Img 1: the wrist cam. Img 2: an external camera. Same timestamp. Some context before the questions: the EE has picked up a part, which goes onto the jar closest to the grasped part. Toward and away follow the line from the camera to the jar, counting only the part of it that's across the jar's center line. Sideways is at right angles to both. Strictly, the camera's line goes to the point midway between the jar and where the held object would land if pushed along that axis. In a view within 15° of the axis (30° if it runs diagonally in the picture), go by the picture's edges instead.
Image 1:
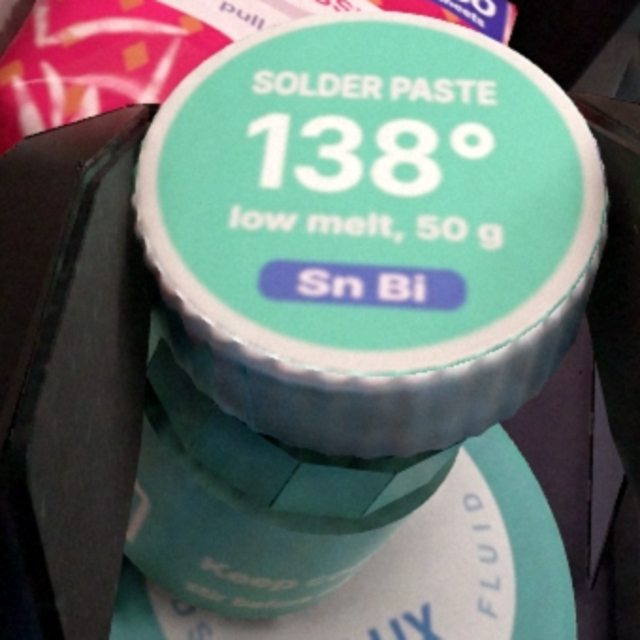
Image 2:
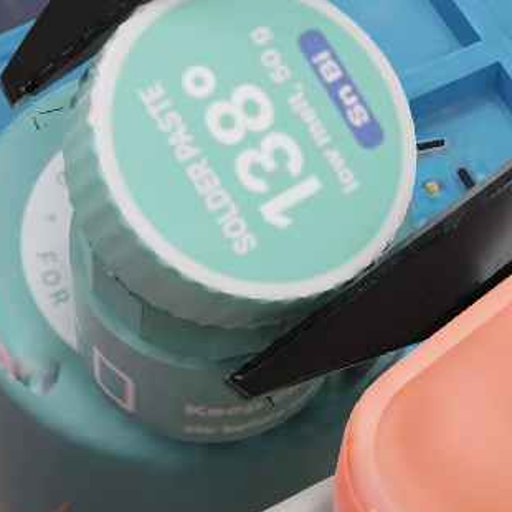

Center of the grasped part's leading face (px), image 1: (366, 253)
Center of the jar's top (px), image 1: (336, 308)
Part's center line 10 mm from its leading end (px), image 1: (368, 181)
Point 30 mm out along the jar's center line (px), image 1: (477, 83)
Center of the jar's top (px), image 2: (218, 203)
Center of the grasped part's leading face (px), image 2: (224, 166)
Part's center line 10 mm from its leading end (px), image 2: (253, 139)
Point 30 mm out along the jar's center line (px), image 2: (231, 55)
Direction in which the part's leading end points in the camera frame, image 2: [-0.37, 0.25, 0.89]
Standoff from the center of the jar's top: 8.5 mm
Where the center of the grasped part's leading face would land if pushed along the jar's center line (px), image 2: (220, 205)
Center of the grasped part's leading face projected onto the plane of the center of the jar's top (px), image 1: (332, 308)
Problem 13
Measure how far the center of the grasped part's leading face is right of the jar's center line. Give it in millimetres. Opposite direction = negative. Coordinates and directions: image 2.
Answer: 0.3
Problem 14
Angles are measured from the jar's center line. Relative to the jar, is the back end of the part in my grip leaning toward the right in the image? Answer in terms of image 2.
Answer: Yes
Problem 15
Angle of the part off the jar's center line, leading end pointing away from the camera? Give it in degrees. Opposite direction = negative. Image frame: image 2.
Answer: 13
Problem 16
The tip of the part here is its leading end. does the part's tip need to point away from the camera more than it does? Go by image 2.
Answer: no
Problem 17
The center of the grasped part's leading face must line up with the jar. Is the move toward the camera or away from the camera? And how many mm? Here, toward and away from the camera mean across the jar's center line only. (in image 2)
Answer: Away, 0.2 mm
